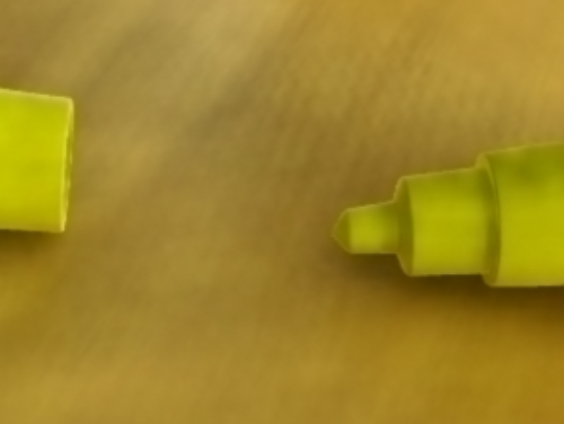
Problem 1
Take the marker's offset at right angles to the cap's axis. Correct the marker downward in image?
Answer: No
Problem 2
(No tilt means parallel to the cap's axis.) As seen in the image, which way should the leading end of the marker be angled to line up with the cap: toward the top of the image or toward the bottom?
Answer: top
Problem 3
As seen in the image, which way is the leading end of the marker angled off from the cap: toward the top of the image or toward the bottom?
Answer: bottom
